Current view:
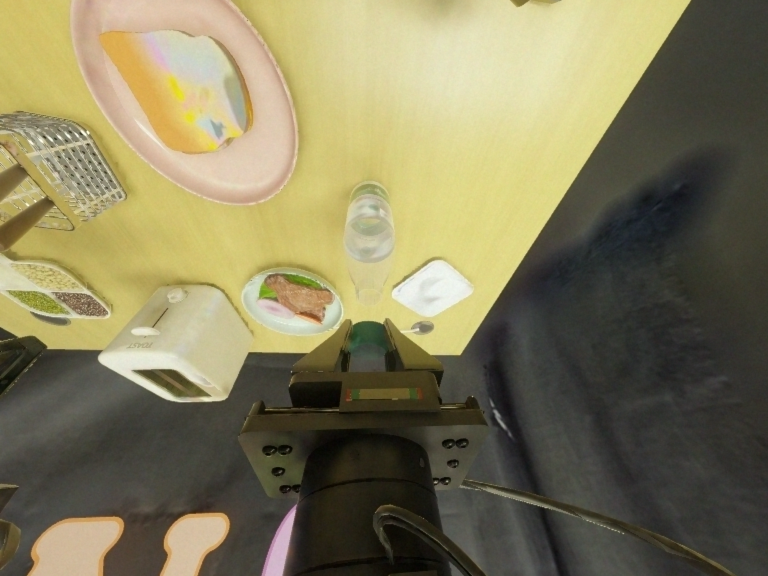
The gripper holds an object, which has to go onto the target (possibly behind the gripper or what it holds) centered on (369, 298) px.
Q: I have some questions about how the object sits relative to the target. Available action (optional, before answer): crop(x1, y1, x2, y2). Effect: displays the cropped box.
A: crop(300, 260, 420, 380)
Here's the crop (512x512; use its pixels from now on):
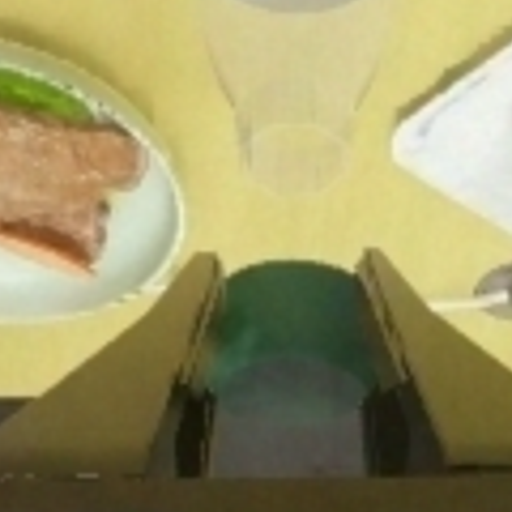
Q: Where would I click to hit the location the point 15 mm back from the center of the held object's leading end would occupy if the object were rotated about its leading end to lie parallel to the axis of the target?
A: (292, 373)
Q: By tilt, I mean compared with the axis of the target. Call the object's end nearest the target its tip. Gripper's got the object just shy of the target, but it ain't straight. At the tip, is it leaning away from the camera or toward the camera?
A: Toward
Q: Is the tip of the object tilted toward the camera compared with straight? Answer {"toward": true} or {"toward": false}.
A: {"toward": true}
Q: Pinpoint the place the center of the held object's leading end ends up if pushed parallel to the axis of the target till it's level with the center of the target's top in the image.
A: (294, 179)
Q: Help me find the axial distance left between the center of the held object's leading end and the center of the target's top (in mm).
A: 32 mm
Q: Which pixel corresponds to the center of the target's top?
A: (295, 162)
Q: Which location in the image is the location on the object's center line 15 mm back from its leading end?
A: (291, 376)
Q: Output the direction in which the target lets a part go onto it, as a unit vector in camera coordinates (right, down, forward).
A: [-0.04, -0.70, 0.71]
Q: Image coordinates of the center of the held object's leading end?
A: (293, 304)
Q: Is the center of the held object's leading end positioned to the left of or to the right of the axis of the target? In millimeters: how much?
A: 0 mm
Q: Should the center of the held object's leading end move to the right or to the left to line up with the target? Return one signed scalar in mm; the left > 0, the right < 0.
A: 0
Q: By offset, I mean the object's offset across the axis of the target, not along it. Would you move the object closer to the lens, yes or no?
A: Yes
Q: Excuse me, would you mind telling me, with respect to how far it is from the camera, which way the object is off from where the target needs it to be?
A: Too far from the camera
